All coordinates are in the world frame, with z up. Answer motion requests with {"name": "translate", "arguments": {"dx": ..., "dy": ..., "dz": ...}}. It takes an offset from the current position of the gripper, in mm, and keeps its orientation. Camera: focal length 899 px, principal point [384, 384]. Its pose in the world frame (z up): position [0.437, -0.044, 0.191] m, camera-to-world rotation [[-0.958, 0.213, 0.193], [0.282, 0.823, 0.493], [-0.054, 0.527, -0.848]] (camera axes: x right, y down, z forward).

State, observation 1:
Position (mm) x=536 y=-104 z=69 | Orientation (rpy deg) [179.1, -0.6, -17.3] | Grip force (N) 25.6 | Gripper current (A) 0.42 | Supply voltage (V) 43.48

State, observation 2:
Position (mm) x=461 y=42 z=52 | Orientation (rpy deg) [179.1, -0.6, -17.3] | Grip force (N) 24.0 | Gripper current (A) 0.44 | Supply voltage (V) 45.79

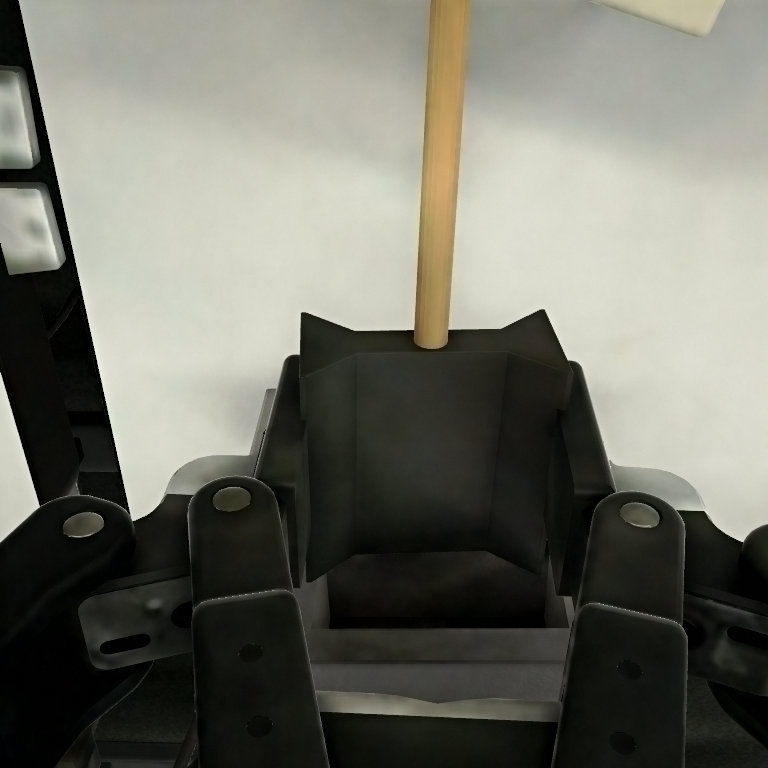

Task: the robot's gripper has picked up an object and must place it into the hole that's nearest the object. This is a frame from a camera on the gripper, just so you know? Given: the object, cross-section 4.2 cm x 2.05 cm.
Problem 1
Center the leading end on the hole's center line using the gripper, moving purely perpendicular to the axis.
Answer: {"name": "translate", "arguments": {"dx": -3, "dy": 1, "dz": 0}}

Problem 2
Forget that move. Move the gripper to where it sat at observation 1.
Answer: {"name": "translate", "arguments": {"dx": 75, "dy": -146, "dz": 17}}

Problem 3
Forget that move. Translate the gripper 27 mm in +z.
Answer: {"name": "translate", "arguments": {"dx": 0, "dy": 0, "dz": 27}}
